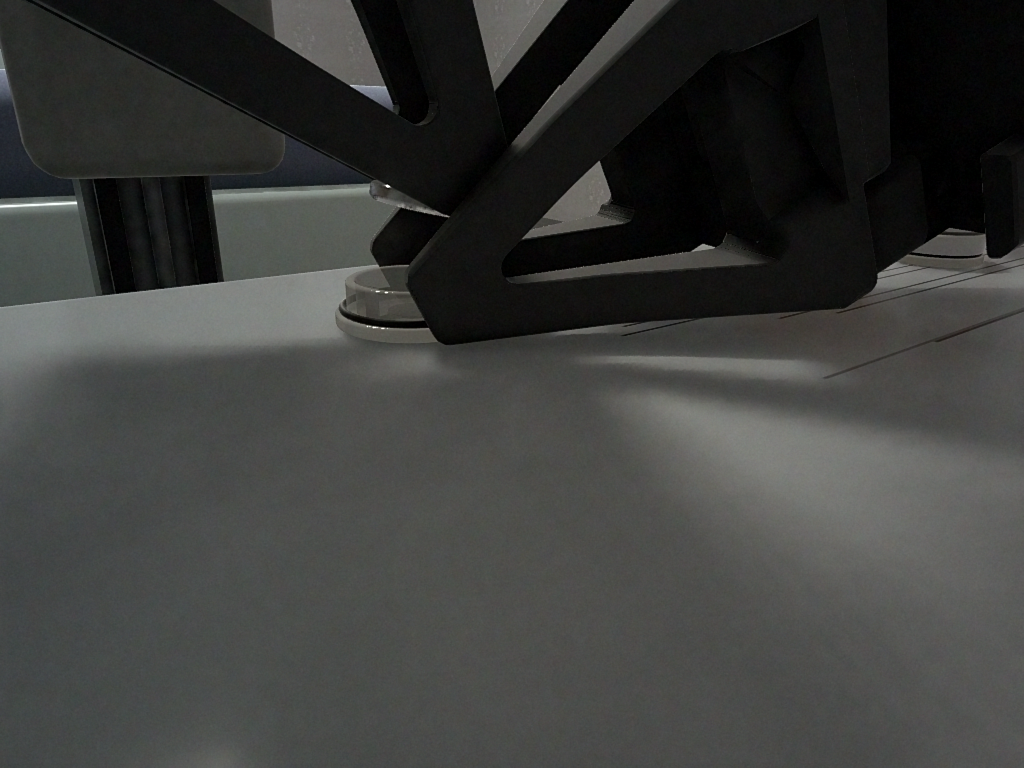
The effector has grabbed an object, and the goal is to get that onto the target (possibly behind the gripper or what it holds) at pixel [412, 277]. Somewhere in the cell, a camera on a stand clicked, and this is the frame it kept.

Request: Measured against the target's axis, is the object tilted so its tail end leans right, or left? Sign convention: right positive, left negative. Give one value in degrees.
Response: 11

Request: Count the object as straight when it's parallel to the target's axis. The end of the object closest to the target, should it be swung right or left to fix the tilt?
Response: It should be swung right.

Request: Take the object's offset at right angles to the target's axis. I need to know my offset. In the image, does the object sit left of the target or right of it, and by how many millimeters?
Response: Right of it, 2.2 mm

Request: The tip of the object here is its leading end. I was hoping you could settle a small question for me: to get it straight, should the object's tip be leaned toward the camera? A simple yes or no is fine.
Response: No

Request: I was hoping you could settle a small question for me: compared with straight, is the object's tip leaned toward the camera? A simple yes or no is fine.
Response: Yes
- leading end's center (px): (423, 208)
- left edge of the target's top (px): (344, 277)
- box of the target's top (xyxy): [345, 263, 479, 293]
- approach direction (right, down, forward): [-0.02, 0.93, 0.37]

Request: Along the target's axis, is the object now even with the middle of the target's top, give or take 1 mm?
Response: no
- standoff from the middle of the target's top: 12.7 mm
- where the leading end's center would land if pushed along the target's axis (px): (424, 276)
